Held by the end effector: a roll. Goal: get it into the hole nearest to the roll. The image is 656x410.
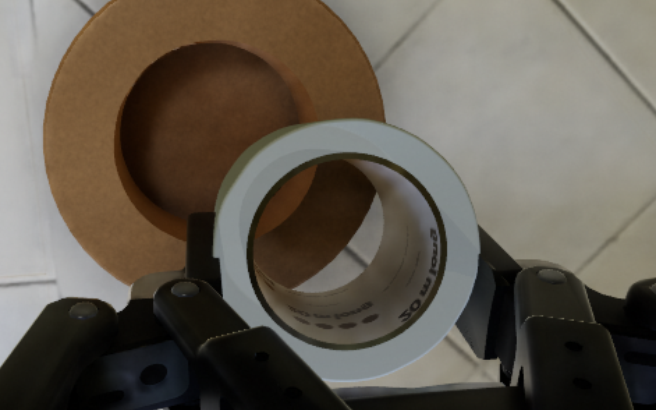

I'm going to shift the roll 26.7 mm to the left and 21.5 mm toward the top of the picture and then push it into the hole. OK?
No. Swing the roll's back end 5° to the right and 7° toward the bottom of the picture, pivoting on its leading end. Then make that move, and slide it straight in.
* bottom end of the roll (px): (313, 224)
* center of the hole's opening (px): (218, 146)
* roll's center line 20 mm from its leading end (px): (325, 234)
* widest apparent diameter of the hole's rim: 208 px
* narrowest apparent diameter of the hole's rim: 204 px
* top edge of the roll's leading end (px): (315, 122)
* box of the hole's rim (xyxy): [114, 40, 319, 246]
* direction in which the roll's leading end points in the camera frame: [0.00, -0.11, 0.99]
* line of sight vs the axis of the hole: 9°
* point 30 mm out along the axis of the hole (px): (228, 163)

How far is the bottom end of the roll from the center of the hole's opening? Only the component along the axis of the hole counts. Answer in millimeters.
Can't tell exactly from nearly end-on: about 0 to 14 mm. A look from the side would settle it.
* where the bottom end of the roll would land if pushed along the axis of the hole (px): (309, 219)
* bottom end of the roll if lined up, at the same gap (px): (219, 149)
